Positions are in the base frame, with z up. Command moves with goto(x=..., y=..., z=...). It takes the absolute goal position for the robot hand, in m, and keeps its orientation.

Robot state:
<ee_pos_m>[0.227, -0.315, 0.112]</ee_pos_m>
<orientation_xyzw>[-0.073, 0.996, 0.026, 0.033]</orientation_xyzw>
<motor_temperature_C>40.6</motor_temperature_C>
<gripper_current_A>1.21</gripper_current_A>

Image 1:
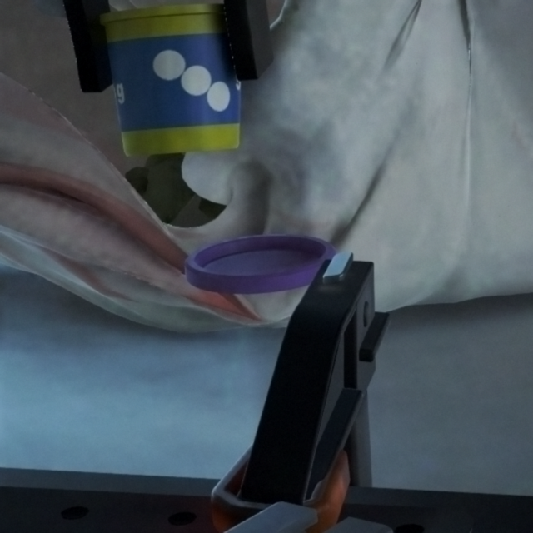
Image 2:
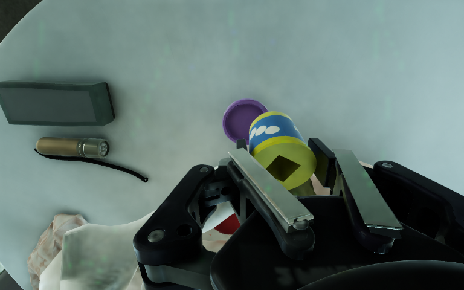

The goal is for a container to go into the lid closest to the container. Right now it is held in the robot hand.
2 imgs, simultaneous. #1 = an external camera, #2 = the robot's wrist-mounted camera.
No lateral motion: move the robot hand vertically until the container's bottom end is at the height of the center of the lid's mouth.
goto(x=0.227, y=-0.315, z=0.074)

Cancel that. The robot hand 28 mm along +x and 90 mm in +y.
goto(x=0.255, y=-0.225, z=0.112)
